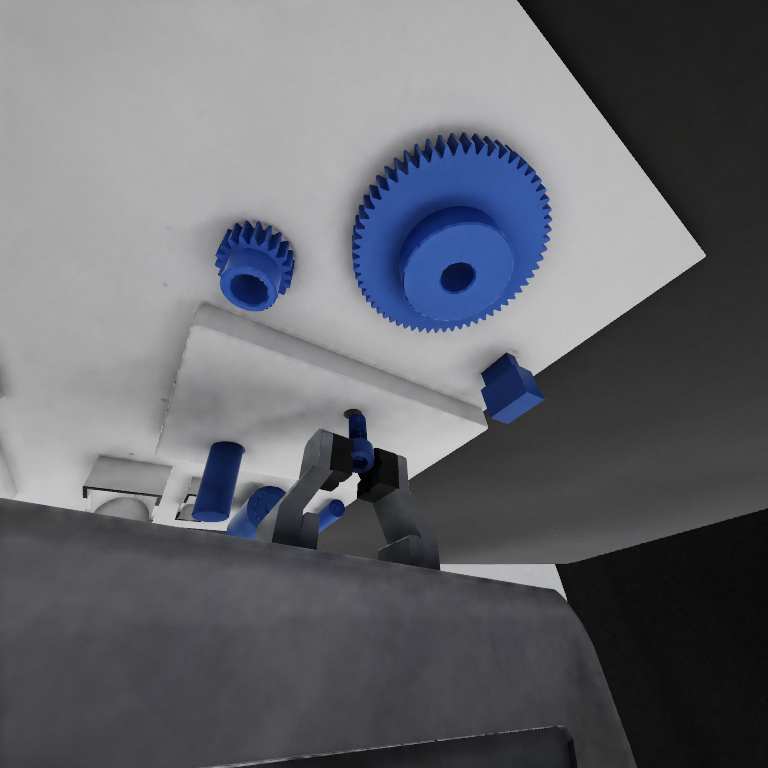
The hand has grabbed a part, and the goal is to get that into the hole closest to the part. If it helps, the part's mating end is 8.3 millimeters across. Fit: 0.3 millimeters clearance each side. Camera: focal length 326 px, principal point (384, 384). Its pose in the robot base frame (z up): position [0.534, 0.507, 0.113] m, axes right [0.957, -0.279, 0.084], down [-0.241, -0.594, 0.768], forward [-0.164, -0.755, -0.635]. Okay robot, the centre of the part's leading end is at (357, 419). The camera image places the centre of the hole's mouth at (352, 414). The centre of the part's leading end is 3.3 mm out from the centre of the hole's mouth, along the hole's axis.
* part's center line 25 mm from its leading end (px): (358, 456)
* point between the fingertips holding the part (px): (356, 446)
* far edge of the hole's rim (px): (353, 419)
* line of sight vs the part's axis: 38°
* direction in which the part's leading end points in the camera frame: [-0.09, -0.53, 0.84]
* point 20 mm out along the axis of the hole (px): (353, 450)
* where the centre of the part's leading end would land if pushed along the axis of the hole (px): (356, 413)
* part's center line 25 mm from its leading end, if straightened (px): (358, 467)

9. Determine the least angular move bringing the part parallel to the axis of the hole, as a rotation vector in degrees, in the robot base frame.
[17, -6, 0]

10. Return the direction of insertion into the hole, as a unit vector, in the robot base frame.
[0.00, 0.00, -1.00]

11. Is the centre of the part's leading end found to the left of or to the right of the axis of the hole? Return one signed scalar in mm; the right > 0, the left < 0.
2

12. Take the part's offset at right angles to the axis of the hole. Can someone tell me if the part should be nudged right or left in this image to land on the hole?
It should be nudged left.

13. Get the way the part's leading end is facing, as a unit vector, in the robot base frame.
[-0.10, -0.29, -0.95]

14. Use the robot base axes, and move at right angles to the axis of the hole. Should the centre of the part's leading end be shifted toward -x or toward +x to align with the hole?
-x

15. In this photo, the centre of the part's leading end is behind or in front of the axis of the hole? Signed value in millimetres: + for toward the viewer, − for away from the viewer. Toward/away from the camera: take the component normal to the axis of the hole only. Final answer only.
0

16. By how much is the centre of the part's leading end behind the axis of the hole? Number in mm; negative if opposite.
0

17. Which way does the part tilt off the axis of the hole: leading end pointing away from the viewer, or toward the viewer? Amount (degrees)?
away, 18°
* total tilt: 18°
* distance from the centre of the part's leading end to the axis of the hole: 2 mm
